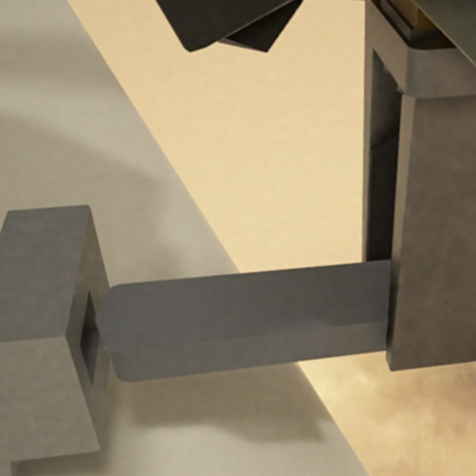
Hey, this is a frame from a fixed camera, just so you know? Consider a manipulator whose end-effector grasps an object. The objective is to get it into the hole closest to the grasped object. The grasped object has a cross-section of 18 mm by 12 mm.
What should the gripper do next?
Turn the object 13° clockwise, as seen from its rear end. Move the object 2 mm further from the camera. Then guide it straight in.

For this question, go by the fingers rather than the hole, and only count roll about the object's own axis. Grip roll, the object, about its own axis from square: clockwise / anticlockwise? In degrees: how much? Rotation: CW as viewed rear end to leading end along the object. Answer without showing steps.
anticlockwise, 15°

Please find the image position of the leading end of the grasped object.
[101, 335]

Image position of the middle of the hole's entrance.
[90, 337]

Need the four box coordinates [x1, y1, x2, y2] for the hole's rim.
[79, 289, 100, 388]

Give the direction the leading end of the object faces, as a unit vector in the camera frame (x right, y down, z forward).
[-0.99, 0.10, -0.12]

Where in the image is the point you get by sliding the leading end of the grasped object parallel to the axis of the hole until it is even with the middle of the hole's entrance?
[88, 336]

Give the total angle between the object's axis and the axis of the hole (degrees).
1°
